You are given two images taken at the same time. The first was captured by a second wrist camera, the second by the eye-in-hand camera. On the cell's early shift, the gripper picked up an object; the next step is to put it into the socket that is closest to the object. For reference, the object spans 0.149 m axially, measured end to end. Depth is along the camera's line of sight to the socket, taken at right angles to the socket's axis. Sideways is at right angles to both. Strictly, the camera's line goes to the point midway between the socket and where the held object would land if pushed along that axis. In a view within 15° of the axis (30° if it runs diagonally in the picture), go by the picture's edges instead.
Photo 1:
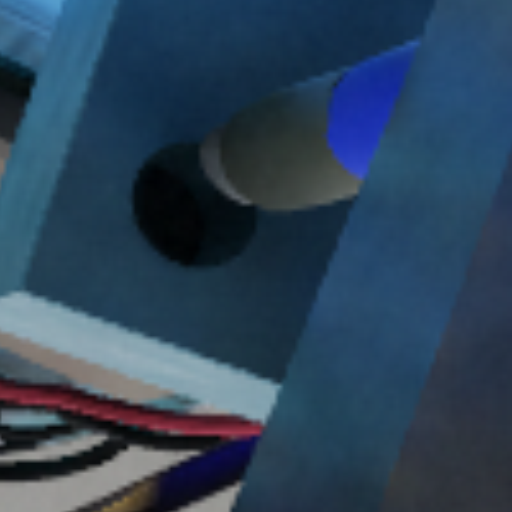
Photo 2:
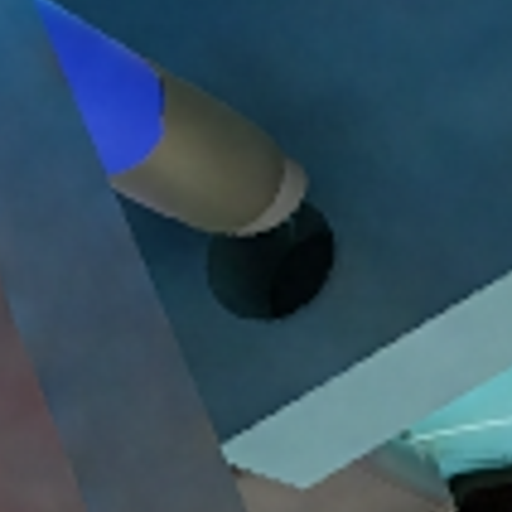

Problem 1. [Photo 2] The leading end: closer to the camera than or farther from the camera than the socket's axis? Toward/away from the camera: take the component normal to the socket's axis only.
Farther

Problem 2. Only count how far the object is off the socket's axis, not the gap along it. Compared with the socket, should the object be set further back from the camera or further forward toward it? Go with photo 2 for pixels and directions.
Further forward

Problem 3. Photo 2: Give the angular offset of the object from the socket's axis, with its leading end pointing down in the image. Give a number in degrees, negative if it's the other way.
-1
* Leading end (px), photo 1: (247, 165)
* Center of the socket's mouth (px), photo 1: (195, 204)
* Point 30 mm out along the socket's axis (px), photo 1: (339, 153)
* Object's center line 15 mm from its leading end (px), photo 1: (317, 142)
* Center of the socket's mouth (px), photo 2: (269, 257)
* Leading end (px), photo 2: (257, 194)
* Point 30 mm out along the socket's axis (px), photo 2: (103, 168)
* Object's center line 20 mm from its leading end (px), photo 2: (151, 136)
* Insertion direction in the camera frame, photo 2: [0.38, 0.24, 0.90]
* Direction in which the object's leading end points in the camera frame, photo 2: [0.37, 0.22, 0.90]
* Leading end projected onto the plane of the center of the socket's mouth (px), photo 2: (272, 203)
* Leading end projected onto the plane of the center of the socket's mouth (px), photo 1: (233, 170)
